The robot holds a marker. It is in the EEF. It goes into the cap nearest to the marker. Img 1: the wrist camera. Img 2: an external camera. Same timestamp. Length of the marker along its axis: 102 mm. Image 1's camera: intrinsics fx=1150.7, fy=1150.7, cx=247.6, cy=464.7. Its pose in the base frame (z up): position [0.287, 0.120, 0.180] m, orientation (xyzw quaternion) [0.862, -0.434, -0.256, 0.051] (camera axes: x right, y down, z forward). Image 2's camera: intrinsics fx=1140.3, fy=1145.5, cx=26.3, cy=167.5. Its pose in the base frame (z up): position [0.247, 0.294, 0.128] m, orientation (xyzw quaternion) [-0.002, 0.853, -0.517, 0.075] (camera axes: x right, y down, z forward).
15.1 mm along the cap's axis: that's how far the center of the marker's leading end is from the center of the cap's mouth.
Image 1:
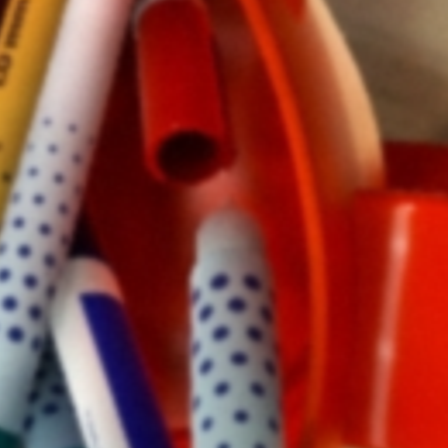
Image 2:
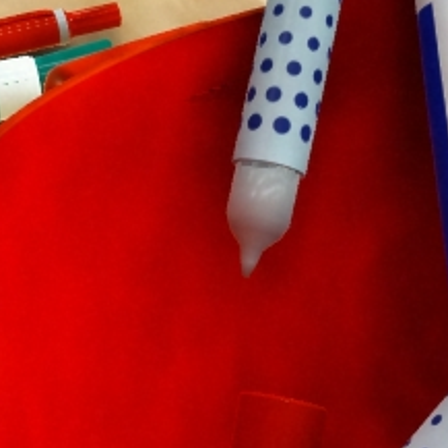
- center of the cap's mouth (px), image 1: (188, 157)
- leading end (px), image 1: (229, 194)
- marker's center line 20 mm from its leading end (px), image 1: (233, 308)
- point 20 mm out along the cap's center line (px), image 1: (201, 258)
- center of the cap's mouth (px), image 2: (282, 400)
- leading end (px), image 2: (245, 277)
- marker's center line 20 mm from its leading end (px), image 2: (275, 134)
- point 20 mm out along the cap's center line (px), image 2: (306, 251)
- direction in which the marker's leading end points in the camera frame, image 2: [-0.24, 0.96, -0.16]
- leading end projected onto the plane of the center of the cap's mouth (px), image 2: (225, 389)
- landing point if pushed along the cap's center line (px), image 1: (218, 120)

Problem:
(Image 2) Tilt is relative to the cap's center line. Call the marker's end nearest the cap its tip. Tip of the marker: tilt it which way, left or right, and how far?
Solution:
2° to the right

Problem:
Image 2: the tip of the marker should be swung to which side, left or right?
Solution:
right

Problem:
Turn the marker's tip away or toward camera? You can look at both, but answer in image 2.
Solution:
toward

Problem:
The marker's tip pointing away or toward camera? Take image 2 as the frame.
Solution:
away

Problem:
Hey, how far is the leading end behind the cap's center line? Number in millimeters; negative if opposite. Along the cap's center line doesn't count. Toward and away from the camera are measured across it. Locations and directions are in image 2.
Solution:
0
